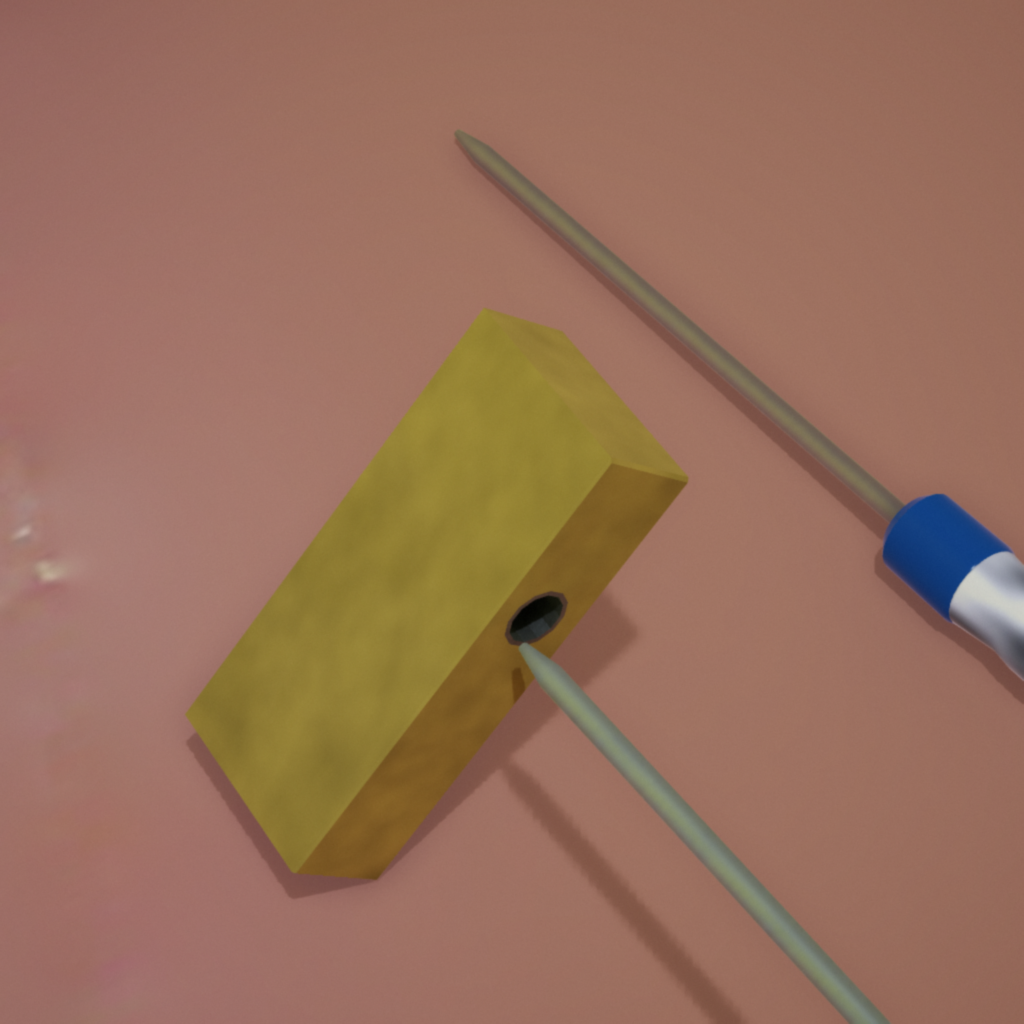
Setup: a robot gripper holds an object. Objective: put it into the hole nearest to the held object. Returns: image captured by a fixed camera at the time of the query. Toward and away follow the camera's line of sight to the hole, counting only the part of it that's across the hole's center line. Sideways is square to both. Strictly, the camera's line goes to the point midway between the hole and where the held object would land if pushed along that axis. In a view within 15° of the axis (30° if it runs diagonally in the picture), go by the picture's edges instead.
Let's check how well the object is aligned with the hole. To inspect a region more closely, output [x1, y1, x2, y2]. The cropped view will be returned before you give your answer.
[420, 560, 670, 810]
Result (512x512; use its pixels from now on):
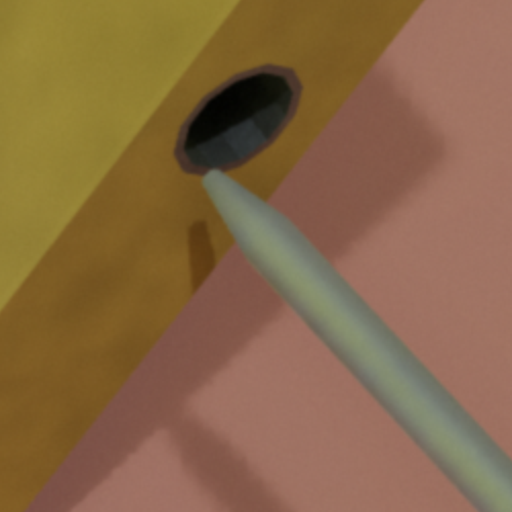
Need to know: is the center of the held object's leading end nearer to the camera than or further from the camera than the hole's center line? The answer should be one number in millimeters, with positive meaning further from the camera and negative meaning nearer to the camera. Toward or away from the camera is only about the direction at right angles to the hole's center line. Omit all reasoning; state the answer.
-2.0
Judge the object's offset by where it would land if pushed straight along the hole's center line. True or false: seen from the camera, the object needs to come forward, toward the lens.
False
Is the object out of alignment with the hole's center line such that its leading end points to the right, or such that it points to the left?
left
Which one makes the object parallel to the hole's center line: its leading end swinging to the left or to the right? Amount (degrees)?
4° right
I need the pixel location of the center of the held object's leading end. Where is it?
(210, 177)
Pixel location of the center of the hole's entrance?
(238, 120)
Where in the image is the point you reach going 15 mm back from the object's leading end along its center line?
(333, 311)
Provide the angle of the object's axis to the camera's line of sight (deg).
58
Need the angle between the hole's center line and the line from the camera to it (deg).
58
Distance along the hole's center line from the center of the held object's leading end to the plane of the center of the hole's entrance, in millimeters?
3.6 mm
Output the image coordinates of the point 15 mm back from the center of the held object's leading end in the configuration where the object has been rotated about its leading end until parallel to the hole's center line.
(322, 321)
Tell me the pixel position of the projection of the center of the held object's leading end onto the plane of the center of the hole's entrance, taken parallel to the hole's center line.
(184, 144)
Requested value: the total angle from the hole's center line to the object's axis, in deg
4
